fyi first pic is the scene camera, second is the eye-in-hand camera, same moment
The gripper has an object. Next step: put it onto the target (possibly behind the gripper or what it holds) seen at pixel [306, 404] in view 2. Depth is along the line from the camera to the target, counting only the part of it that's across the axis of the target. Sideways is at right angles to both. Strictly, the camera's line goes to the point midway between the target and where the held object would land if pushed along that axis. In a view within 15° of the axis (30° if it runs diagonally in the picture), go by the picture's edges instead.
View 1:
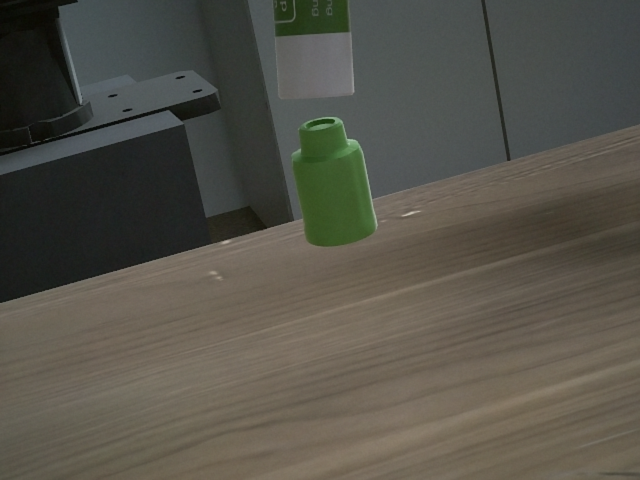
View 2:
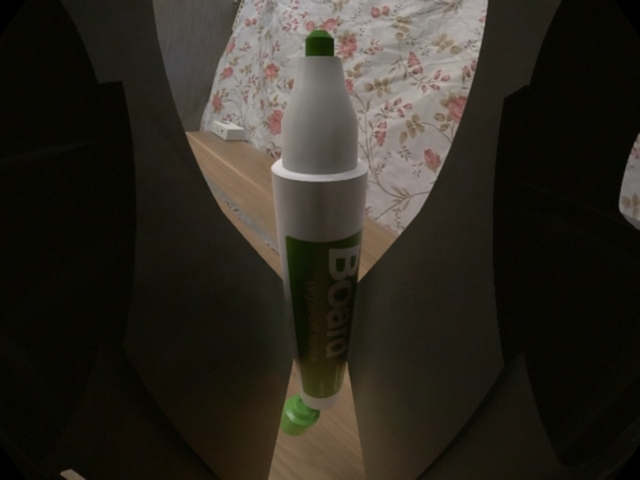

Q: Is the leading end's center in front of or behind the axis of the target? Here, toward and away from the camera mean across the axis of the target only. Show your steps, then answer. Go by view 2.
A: View 2: leading end at x=320, y=392, target at x=306, y=404
View 1: leading end at x=316, y=96, target at x=319, y=123
Let g be the gap along the axis, d the offset away from view 2's camera, and s the offset to the right in view 2
s ≈ 2.0 mm
In view 2 it looks 7.7 mm out along the axis: 0.42 g + 0.91 d - 0.02 s = 7.7
In view 1 it looks 6.1 mm out along the axis: 0.96 g - 0.25 d - 0.13 s = 6.1
Solving: g = 7.9 mm, d = 4.9 mm
=> Behind
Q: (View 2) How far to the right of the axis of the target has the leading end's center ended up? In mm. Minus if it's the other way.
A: +2.0
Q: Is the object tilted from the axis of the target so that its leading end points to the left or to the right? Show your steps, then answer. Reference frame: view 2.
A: Leading end at x=320, y=392
50 mm back along its center line: x=320, y=319
If it were straight, that would be at x=368, y=321
The difference has a component of 40.7 px to the left
At about 3.54 px/mm, that's 40.7 / 3.54 = 11.5 mm
Its top leans asin(11.5 / 50) = 13° that way, so its leading end points to the right
=> Right
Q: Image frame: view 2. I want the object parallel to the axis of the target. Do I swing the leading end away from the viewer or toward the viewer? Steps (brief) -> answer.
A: Leading end at x=320, y=392
50 mm back along its center line: x=320, y=319
If it were straight, that would be at x=368, y=321
The difference has a component of 18.2 px toward the viewer
At about 2.55 px/mm, that's 18.2 / 2.55 = 7.1 mm
Its top leans asin(7.1 / 50) = 8° that way, so its leading end points away from the viewer
=> Toward
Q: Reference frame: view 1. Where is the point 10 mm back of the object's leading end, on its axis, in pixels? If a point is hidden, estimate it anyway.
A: x=314, y=52
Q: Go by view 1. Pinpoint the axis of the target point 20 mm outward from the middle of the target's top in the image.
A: x=303, y=40
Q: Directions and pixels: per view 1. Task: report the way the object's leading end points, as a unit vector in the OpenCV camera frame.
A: [0.06, 0.99, 0.11]
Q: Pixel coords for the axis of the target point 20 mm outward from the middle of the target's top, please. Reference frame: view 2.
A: x=318, y=386
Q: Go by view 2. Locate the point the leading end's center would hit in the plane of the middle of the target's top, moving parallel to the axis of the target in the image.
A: x=315, y=399
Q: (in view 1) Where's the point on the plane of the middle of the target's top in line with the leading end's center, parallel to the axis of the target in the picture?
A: x=323, y=129
